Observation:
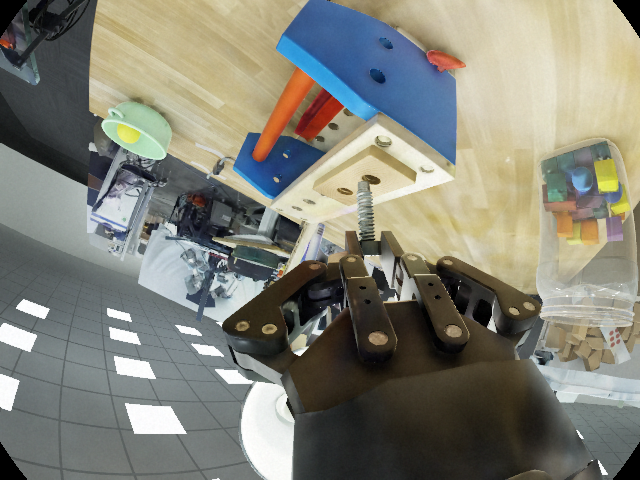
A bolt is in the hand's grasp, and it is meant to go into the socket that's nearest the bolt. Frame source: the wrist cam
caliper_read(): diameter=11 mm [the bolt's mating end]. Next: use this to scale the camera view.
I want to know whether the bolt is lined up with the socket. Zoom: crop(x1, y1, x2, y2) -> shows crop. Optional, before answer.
crop(310, 130, 410, 230)
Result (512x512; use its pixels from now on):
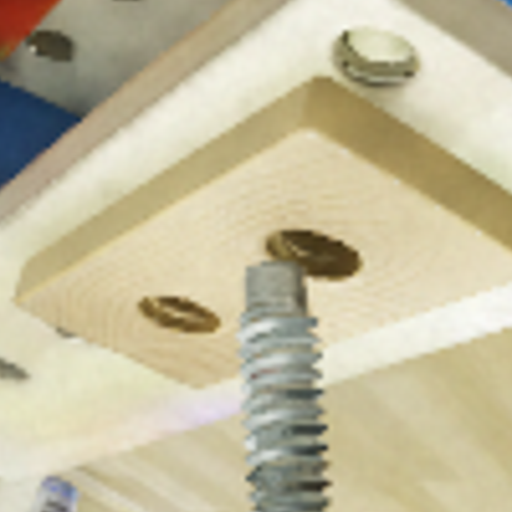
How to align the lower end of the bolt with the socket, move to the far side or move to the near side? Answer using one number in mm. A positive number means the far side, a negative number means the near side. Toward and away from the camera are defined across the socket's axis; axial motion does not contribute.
1
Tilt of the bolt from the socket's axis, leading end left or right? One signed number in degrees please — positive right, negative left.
-18
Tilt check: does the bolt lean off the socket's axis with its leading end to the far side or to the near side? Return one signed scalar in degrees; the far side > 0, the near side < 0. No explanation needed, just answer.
-8
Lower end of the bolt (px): (273, 268)
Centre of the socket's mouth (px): (313, 256)
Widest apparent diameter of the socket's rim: 99 px
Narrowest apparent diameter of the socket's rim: 44 px
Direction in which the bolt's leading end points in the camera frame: [-0.04, -0.99, 0.10]
